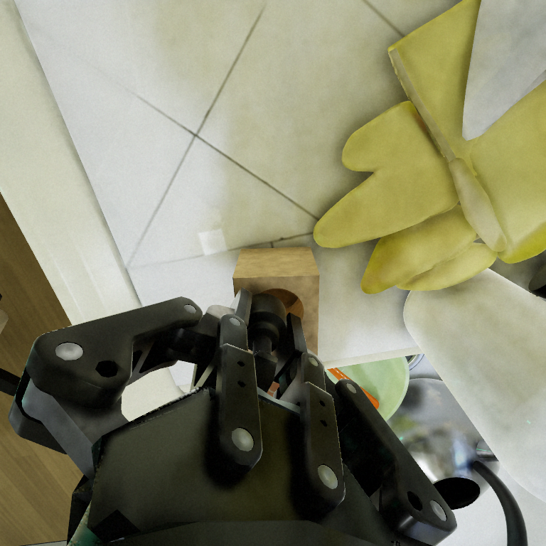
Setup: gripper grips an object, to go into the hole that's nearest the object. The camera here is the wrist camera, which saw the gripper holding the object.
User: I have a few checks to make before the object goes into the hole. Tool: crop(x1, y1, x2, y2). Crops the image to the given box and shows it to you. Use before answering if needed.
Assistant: crop(160, 270, 300, 410)
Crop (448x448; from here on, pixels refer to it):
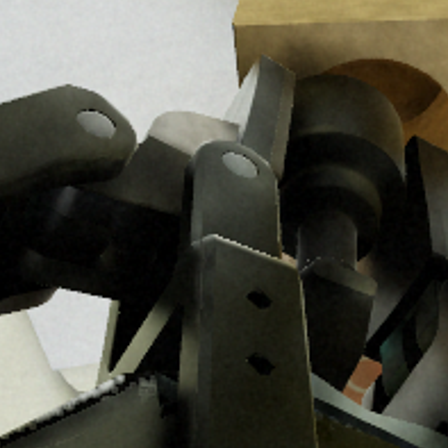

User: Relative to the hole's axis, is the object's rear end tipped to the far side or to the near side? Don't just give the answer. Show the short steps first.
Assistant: If it were straight, the object would be seen about 31° from end-on
It's seen about 28° from end-on
Its rear end leans 31 - 28 = 3° to the near side, so its leading end points to the far side
So: near side

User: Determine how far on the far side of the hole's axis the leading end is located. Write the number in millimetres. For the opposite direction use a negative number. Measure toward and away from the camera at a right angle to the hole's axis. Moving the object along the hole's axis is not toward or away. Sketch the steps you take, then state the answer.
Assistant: Leading end at (330, 138), hole at (373, 135)
Gap along the axis ≈ 2.3 mm
Pushed straight in, it lands at (330, 132)
Its miss has a component of 2.4 px to the near side
Scale that way ≈ 4.66 px/mm
Offset = 2.4 / 4.66 = 0.5 mm
So: -0.5

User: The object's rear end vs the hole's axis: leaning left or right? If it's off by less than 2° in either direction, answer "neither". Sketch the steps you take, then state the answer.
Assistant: Leading end at (330, 138)
50 mm back along its center line: (318, 312)
If it were straight, that would be at (318, 327)
The difference has a component of 0.7 px right
At about 7.32 px/mm, that's 0.7 / 7.32 = 0.1 mm
Its rear end leans asin(0.1 / 50) = 0° that way
So: neither

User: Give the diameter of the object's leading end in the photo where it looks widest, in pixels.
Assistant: 147 px

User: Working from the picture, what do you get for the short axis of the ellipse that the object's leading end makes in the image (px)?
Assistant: 128 px

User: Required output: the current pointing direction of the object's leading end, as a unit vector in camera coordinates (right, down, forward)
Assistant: [0.00, -0.35, 0.94]

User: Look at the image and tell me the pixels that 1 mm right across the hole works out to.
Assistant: 5.4
